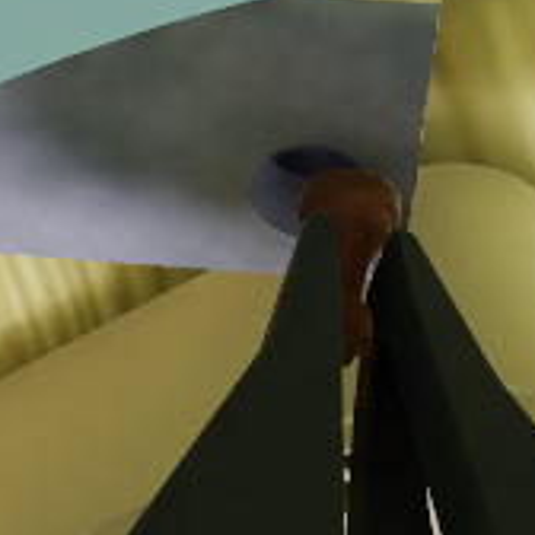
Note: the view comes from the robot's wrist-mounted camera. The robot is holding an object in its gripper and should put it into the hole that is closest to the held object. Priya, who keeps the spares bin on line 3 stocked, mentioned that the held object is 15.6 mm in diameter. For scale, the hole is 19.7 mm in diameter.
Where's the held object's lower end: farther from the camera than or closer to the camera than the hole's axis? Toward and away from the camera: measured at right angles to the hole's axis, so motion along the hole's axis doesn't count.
closer

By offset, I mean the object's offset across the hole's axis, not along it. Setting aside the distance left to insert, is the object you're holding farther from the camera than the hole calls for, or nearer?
Nearer

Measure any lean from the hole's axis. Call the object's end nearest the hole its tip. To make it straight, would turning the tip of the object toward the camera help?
No

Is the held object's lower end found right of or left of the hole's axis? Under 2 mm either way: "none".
right

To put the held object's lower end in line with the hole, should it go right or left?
left
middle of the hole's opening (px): x=311, y=193
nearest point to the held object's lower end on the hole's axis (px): x=309, y=215
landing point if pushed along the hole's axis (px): x=350, y=176
